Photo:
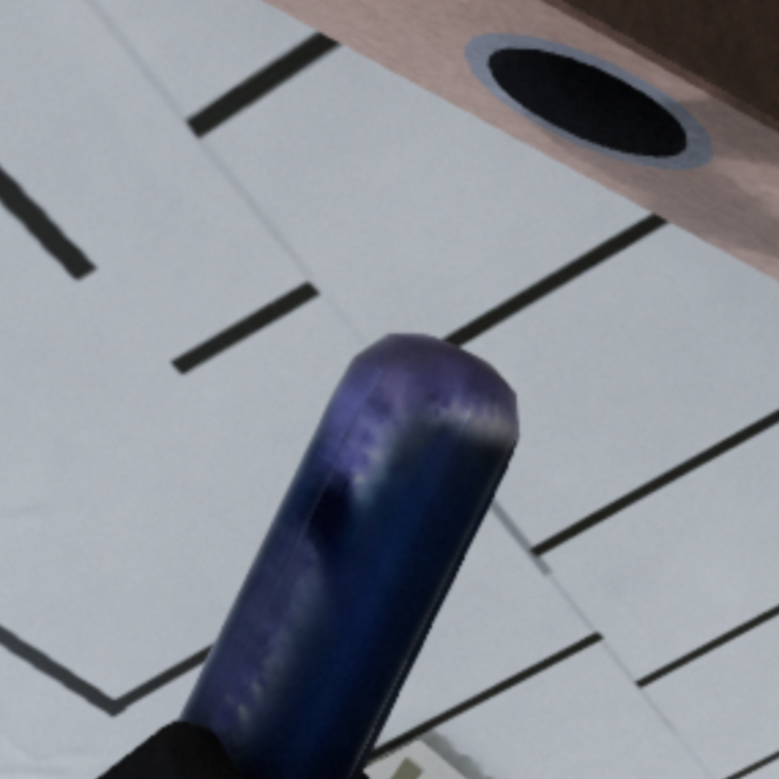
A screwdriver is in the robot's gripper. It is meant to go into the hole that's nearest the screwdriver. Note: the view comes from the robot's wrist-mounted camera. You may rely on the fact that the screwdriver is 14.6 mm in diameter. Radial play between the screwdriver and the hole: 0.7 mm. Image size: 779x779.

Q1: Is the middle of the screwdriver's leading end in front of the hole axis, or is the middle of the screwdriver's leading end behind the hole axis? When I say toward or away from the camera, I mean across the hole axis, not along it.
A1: Behind

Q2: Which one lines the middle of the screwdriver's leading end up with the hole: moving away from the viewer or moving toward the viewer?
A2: Toward

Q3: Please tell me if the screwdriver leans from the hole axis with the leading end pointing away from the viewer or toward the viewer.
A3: Toward

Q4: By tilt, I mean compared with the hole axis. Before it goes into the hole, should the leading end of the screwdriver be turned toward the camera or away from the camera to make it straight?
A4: away
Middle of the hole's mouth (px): (585, 104)
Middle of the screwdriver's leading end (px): (458, 349)
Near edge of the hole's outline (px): (602, 70)
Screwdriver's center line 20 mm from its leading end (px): (346, 583)
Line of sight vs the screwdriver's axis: 86.5 deg
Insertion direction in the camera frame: [0.45, -0.89, 0.09]
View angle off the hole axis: 71.4 deg
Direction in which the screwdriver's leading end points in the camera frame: [0.43, -0.90, 0.02]

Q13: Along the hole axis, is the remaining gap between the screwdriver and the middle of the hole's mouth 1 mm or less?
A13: No
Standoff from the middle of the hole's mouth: 20.0 mm
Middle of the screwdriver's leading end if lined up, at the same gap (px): (469, 342)
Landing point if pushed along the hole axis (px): (568, 123)
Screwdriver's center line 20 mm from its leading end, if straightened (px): (343, 583)
